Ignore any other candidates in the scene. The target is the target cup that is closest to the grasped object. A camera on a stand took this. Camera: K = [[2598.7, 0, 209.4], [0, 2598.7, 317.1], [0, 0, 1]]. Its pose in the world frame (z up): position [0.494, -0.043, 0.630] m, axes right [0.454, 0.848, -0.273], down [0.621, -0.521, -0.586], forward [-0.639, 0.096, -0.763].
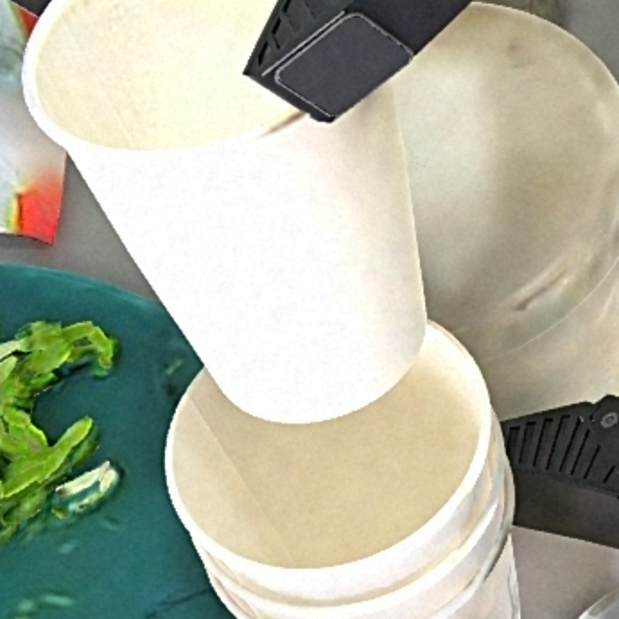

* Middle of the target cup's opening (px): (325, 433)
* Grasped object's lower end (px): (319, 339)
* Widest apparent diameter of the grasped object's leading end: 222 px
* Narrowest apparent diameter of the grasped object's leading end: 156 px
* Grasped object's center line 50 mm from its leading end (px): (263, 190)
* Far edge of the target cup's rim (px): (278, 320)
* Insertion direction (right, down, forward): [0.27, 0.59, 0.76]
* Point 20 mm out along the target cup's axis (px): (304, 385)
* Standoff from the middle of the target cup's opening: 19 mm
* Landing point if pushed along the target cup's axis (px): (338, 384)
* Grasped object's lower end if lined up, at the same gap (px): (305, 388)
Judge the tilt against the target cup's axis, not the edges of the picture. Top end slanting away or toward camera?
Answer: away
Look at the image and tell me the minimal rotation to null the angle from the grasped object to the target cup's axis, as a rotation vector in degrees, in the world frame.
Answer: [2, 6, 0]
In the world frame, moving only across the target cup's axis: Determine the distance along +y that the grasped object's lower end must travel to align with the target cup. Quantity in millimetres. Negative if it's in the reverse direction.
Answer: -10
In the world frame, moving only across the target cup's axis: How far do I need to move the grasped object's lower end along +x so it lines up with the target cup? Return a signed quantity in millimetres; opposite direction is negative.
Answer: 10
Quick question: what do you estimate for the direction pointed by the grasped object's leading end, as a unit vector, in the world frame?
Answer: [0.10, -0.04, -0.99]
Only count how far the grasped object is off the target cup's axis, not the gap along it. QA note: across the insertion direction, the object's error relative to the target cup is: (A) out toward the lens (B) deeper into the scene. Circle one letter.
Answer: B
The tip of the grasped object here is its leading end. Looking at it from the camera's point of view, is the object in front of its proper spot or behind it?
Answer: behind
